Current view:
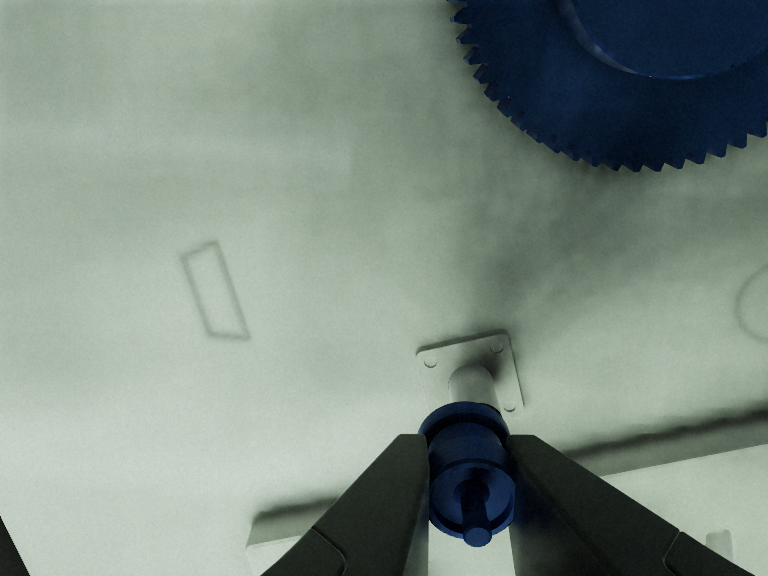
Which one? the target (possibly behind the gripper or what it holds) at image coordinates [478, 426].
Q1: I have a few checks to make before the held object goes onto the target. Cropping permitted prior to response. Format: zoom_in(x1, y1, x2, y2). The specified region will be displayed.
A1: zoom_in(330, 320, 570, 560)
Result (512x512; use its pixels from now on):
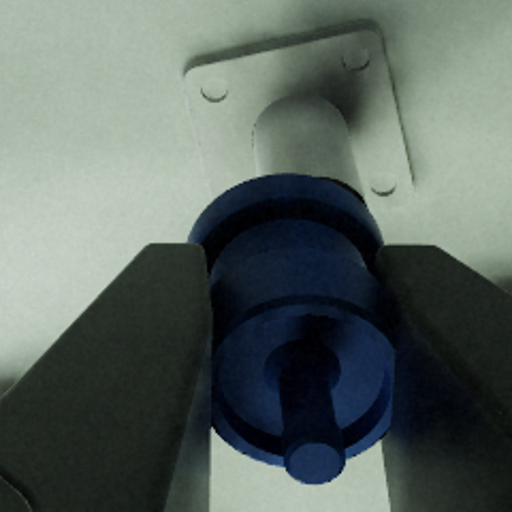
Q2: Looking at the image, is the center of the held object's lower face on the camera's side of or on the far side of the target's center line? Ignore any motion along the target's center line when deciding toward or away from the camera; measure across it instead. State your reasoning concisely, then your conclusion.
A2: Leading end at (283, 257), target at (317, 228)
Gap along the axis ≈ 6.5 mm
Pushed straight on, it lands at (277, 213)
Its miss has a component of 20.7 px towards the camera
Scale that way ≈ 11.34 px/mm
Offset = 20.7 / 11.34 = 1.8 mm
So: Camera's side
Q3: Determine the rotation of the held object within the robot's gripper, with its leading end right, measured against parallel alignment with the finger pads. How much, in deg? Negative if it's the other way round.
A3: 0
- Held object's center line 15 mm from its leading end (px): (301, 385)
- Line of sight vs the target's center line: 31 deg
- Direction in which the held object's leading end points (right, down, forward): [0.02, -0.35, 0.94]
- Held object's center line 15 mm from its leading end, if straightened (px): (301, 379)
